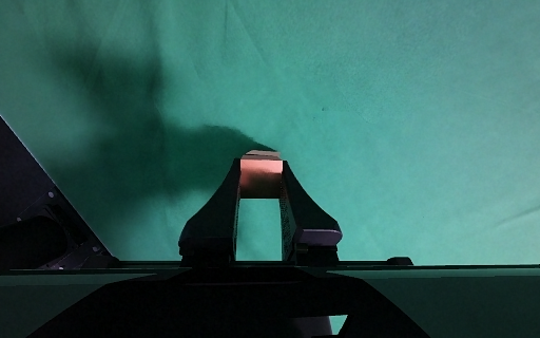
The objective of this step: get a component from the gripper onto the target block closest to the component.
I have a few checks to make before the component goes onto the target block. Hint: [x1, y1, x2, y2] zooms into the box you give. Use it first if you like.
[210, 130, 320, 240]
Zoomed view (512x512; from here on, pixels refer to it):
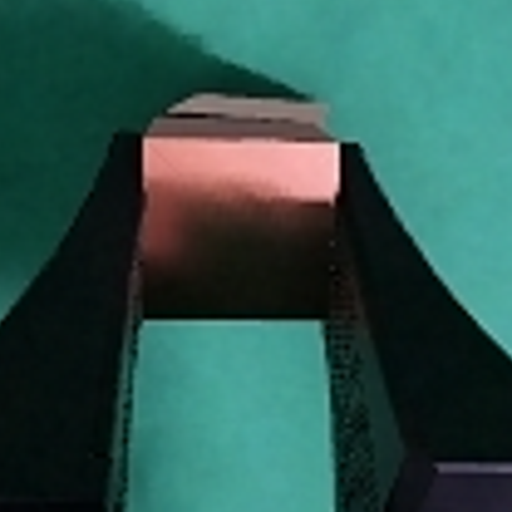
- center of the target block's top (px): (236,189)
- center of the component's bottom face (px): (232,194)
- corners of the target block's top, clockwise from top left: (162,109), (317,121), (307,267), (159,252)
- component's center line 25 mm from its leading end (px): (238,225)
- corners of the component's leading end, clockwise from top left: (153,116), (313,121), (306,267), (152,266)
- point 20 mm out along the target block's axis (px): (214,215)
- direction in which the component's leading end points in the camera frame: [-0.10, -0.19, 0.98]
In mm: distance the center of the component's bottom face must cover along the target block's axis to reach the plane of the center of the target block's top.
Unclear at this size: roughly 0 to 13 mm. A closer look would settle it.
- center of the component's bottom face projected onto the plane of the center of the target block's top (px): (236,189)
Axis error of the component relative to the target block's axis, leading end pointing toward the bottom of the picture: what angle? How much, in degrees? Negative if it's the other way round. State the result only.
2
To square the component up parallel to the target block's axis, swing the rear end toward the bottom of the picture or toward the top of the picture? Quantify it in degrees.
down, 2 deg
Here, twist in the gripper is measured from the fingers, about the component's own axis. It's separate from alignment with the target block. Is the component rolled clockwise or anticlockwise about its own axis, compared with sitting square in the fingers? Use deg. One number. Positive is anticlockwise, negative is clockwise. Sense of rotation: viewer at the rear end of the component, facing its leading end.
1
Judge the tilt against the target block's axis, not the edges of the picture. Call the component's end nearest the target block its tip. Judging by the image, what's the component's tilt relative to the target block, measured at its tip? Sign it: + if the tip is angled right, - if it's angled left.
-13°
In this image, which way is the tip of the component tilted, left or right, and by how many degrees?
Left, 13 degrees
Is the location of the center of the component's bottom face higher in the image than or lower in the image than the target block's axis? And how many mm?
0 mm
